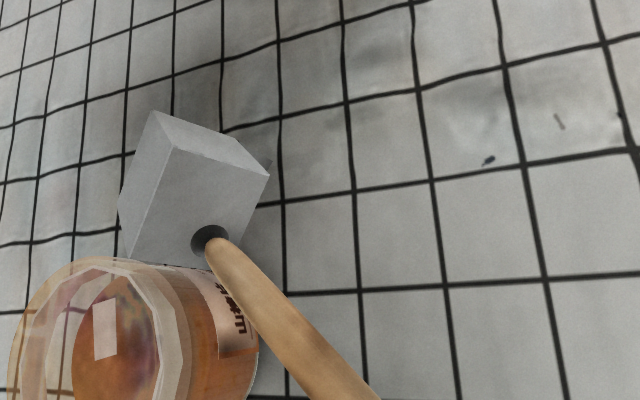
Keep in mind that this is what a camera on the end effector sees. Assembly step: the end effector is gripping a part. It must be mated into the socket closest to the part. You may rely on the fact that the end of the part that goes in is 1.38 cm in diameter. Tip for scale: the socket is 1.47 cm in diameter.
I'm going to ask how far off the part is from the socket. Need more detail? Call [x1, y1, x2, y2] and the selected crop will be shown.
[140, 170, 300, 330]
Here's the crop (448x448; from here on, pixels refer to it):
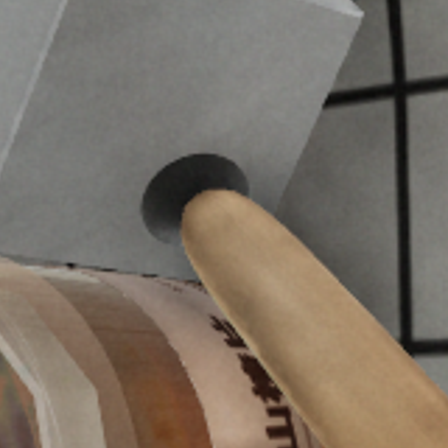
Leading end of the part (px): [202, 207]
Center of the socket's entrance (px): [196, 201]
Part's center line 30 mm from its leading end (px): [332, 359]
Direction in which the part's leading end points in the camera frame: [-0.65, -0.56, 0.51]
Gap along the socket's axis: 3.3 mm
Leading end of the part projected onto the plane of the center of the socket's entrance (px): [196, 195]
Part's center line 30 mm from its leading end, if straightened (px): [272, 340]
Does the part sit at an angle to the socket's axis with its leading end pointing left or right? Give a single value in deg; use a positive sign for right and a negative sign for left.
-10
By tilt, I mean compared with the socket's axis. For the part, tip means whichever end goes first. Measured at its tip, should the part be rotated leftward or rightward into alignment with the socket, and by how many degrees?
Rightward, 10°
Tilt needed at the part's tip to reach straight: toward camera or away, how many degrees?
Away, 18°
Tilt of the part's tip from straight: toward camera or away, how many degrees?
Toward, 18°
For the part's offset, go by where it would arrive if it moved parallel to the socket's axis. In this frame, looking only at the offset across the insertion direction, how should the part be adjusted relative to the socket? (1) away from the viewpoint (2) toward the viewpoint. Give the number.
1
